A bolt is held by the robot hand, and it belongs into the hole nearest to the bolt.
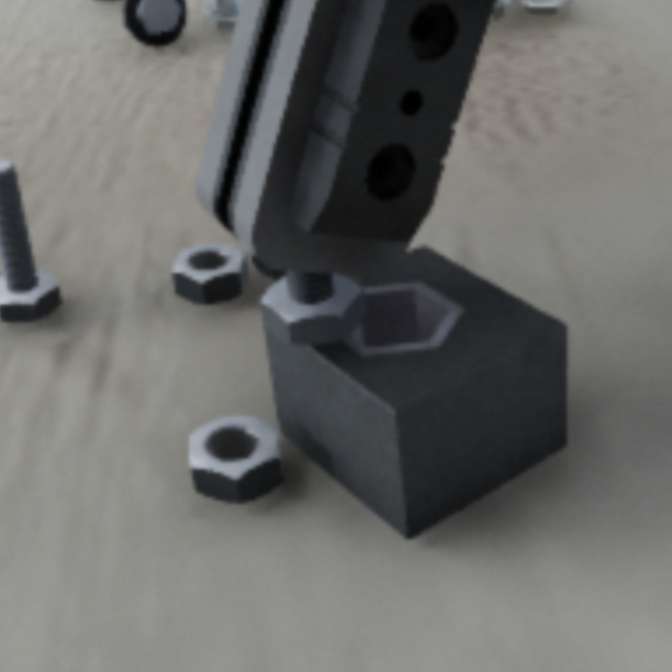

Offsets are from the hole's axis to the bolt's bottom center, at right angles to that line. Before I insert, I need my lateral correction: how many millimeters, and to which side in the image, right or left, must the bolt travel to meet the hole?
10.1 mm, right

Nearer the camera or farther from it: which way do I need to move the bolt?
Farther from it.
